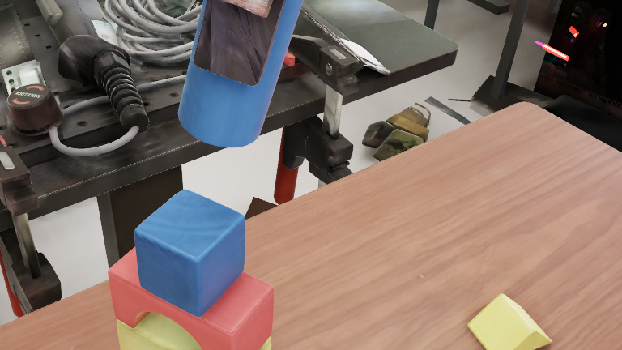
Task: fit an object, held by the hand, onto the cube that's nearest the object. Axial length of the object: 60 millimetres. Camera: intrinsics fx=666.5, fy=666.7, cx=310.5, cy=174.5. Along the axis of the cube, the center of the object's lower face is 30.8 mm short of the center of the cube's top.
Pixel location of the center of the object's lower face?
(219, 122)

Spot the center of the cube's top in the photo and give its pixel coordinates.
(190, 221)

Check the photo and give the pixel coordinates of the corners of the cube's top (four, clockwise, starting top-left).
(130, 229), (183, 185), (247, 213), (198, 261)

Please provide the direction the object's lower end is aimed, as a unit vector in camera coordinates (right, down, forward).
[-0.29, 0.75, 0.60]

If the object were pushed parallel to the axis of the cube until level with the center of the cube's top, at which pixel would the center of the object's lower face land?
(220, 189)

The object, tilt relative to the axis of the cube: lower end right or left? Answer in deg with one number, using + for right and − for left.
-12

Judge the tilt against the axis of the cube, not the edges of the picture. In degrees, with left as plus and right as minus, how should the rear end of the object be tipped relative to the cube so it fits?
+12°

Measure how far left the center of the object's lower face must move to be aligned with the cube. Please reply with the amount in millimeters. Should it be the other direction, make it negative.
11.4

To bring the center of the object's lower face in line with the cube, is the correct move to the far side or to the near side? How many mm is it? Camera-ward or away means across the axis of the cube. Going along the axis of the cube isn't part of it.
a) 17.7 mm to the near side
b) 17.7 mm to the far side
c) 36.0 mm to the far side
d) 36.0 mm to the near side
a

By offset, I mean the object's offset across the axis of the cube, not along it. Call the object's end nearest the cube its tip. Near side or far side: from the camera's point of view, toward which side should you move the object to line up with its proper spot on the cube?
Near side

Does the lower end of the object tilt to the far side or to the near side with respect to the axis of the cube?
Far side
